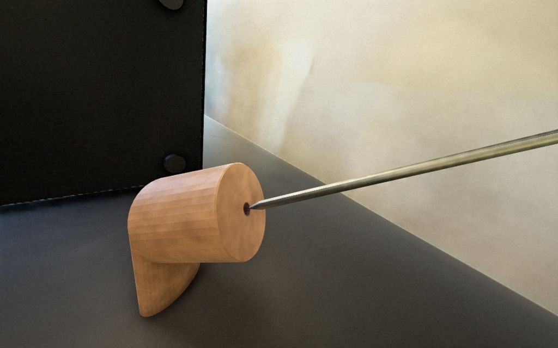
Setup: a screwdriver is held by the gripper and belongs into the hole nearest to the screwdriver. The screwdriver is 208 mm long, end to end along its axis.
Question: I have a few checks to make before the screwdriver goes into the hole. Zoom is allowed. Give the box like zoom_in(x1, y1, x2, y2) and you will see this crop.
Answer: zoom_in(210, 160, 310, 260)
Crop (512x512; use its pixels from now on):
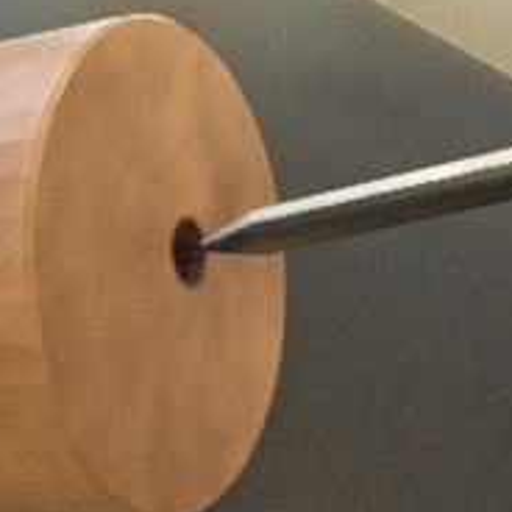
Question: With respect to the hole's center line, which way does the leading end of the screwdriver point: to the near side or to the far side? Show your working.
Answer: If it were straight, the screwdriver would be seen about 62° from end-on
It's seen about 60° from end-on
Its rear end leans 62 - 60 = 2° to the near side, so its leading end points to the far side
Final answer: Far side
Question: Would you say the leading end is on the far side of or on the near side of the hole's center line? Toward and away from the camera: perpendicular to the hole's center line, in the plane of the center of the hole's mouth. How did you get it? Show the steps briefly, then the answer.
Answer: Leading end at (203, 246), hole at (189, 251)
Gap along the axis ≈ 0.5 mm
Pushed straight in, it lands at (198, 246)
Its miss has a component of 9.2 px to the far side
Scale that way ≈ 5.42 px/mm
Offset = 9.2 / 5.42 = 1.7 mm
Final answer: Far side
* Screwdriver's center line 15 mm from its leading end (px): (353, 211)
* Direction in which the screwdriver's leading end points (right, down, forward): [-0.91, 0.26, 0.31]
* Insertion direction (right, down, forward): [-0.94, 0.16, 0.30]
